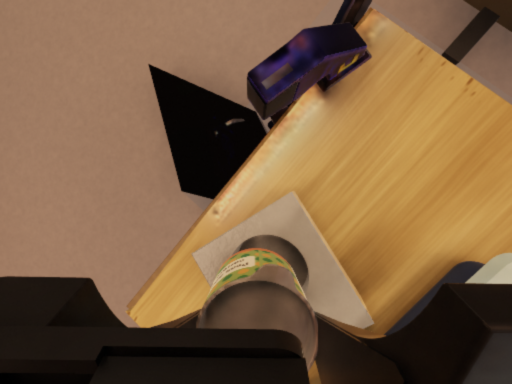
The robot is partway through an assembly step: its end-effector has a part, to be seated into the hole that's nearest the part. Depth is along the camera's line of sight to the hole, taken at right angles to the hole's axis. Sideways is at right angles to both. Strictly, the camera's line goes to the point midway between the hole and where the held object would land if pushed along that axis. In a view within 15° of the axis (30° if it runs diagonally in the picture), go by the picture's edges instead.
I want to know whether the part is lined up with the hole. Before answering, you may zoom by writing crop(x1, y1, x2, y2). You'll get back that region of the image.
crop(170, 190, 360, 380)
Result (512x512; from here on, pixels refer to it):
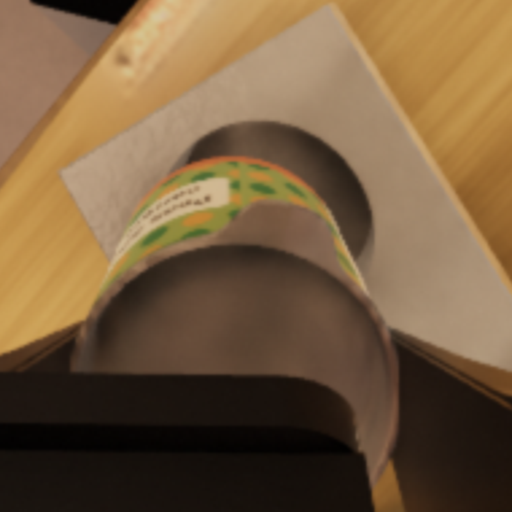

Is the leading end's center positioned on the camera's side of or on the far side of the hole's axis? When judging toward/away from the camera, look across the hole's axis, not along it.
Far side

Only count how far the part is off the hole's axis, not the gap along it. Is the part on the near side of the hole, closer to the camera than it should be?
No
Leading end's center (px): (231, 266)
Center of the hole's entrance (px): (262, 230)
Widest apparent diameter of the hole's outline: 226 px
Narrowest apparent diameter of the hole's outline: 211 px
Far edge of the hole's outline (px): (218, 326)
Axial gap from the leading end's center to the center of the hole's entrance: 0.0157 m
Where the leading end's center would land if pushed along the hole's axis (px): (241, 245)
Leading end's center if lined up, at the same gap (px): (253, 250)
